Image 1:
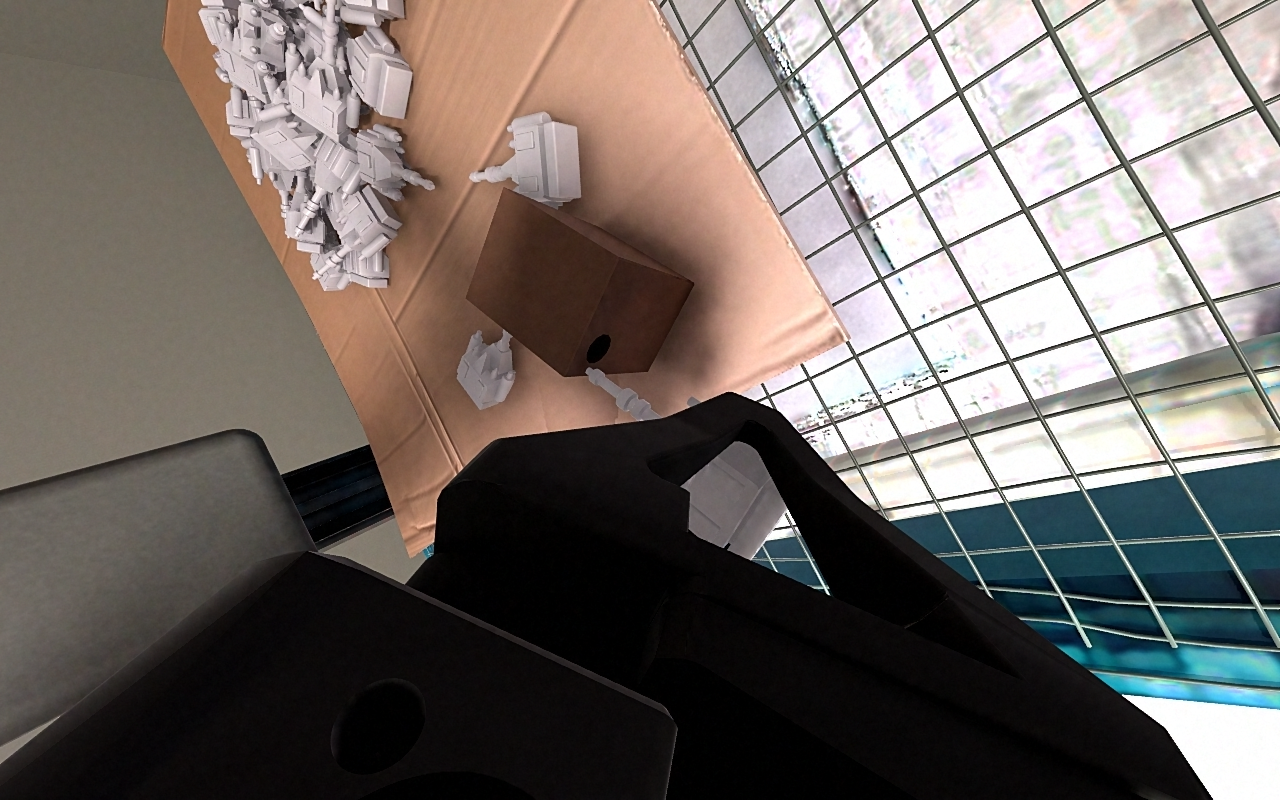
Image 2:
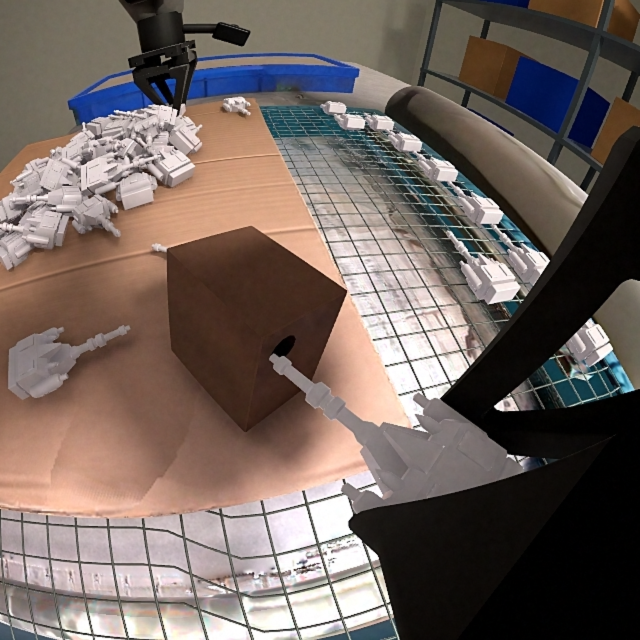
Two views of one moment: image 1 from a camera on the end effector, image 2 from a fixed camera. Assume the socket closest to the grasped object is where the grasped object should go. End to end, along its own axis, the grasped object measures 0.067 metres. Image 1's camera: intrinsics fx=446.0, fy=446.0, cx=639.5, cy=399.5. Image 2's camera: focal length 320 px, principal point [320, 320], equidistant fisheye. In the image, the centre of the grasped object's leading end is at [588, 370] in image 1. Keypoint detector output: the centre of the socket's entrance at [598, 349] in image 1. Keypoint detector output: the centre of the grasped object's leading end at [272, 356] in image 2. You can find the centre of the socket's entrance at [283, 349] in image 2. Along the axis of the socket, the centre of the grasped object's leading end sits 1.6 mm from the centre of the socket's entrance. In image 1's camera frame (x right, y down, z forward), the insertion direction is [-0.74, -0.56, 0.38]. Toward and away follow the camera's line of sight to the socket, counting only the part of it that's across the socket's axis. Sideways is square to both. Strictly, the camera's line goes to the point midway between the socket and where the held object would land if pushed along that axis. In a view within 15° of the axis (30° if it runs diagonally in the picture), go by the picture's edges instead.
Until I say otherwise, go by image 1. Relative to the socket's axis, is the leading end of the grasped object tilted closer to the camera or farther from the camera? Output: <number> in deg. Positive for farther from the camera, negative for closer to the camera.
1

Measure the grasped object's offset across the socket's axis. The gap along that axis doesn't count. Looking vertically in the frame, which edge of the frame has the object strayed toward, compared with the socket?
The bottom edge

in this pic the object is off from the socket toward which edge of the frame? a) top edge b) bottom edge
b

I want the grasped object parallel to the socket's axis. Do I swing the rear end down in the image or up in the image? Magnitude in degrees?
1° down

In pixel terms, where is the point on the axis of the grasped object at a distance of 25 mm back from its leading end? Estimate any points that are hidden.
[650, 417]

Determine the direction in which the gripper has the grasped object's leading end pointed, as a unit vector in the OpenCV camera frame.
[-0.74, -0.54, 0.40]

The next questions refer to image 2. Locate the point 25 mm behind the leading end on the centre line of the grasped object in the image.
[346, 417]

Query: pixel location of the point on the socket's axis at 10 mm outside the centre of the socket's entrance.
[308, 371]

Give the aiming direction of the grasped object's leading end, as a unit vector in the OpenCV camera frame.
[-0.76, -0.55, 0.35]

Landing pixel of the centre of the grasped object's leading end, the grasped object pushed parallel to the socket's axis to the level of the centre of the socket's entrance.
[268, 353]

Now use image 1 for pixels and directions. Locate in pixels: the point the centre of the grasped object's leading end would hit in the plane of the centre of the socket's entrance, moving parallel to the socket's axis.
[584, 367]
